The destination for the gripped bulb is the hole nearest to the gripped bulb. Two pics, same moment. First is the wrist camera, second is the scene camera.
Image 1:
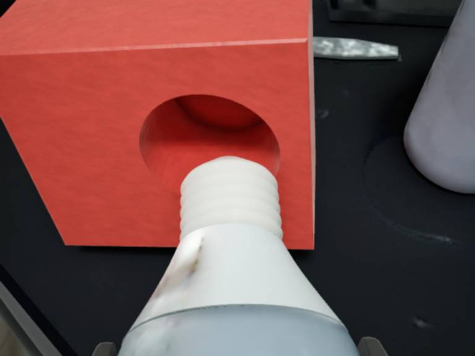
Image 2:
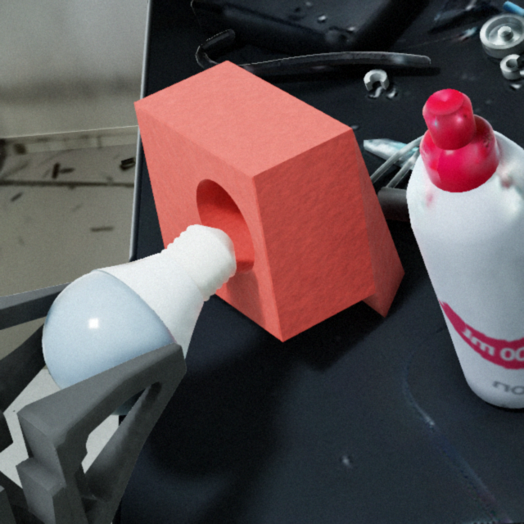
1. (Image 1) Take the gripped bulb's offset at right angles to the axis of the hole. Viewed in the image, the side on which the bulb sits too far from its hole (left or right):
Right
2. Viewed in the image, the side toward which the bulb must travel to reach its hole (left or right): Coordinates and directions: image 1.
Left
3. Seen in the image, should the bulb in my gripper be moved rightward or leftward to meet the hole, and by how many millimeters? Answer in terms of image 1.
Leftward, 6.0 mm
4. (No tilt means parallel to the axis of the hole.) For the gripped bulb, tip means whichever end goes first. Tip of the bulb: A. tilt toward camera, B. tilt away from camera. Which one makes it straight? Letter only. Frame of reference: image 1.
B
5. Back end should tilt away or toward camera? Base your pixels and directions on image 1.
toward
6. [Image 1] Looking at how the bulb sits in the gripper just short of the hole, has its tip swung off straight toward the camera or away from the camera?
Its tip has swung 11° toward the camera.
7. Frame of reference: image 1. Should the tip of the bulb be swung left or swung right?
It should be swung right.
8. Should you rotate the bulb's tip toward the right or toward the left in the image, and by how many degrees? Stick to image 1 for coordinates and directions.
Toward the right, 11°
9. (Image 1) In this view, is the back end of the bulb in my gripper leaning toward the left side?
No
